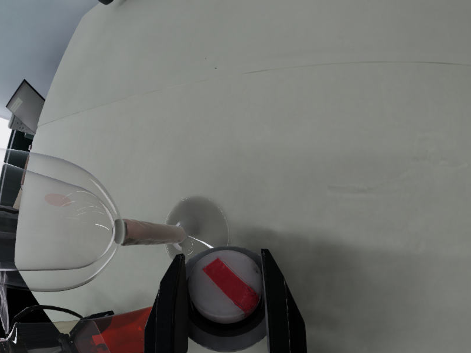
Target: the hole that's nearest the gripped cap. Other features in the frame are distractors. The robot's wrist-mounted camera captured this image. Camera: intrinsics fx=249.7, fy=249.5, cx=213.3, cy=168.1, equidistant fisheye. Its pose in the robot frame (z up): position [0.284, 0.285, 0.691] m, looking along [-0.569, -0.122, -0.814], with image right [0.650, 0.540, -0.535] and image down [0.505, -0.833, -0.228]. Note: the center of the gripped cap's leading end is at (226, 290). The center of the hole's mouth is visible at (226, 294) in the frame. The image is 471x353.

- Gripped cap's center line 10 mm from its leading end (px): (225, 284)
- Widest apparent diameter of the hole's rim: 74 px
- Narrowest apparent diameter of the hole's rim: 68 px
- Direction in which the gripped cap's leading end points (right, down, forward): [0.08, 0.72, 0.69]
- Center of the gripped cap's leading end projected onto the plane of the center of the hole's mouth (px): (226, 291)

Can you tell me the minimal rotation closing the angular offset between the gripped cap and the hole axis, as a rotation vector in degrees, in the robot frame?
[0, 1, -1]

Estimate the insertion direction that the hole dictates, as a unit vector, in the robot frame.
[0.00, -0.65, -0.76]

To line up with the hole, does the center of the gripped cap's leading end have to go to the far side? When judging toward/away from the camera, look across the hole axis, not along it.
No

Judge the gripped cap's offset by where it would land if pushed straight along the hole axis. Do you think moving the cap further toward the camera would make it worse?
No

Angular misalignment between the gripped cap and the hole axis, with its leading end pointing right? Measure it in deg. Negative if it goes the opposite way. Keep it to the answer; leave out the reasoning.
1
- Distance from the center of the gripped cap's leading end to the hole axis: 1.9 mm
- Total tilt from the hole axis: 1°
